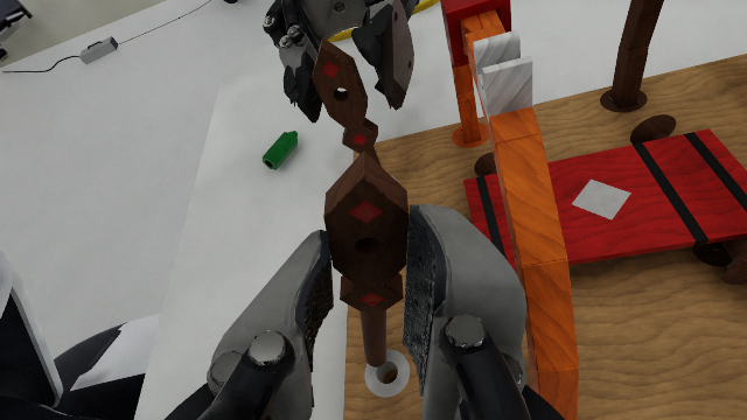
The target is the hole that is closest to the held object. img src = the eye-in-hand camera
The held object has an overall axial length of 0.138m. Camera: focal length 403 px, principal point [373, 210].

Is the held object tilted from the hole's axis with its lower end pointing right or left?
Left
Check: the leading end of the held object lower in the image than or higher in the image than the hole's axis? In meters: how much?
Higher, 0.0062 m
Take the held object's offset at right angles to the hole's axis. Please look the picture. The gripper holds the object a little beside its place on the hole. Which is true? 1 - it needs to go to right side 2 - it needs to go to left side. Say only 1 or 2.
1
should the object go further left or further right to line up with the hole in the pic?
further right
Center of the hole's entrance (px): [386, 372]
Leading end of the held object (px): [376, 358]
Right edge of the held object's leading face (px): [385, 358]
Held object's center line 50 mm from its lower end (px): [373, 315]
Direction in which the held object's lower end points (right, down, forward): [0.03, 0.65, 0.76]
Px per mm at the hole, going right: 1.9
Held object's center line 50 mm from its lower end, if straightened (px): [342, 317]
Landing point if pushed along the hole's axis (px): [377, 361]
